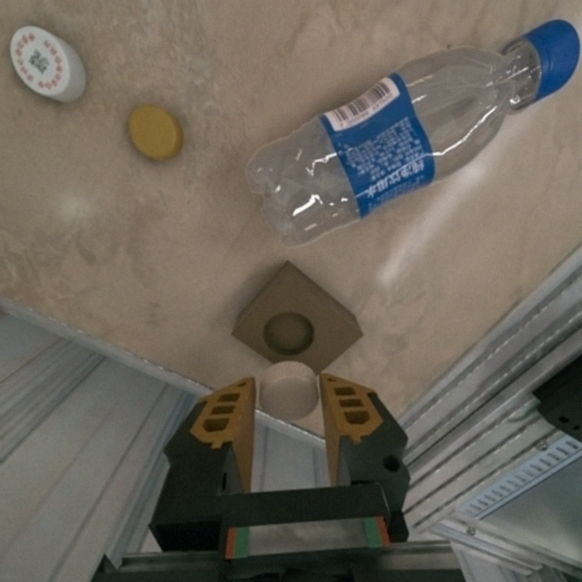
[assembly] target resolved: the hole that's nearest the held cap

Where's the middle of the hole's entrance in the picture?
(288, 334)
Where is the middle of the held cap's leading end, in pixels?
(288, 383)
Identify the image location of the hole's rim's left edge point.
(262, 334)
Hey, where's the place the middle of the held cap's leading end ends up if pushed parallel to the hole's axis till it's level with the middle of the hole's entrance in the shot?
(288, 353)
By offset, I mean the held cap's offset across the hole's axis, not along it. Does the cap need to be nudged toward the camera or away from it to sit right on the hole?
Toward it
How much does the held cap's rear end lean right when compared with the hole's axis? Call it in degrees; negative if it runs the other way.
3
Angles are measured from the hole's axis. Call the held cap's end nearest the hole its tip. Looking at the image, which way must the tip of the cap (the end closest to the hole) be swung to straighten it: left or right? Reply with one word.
right
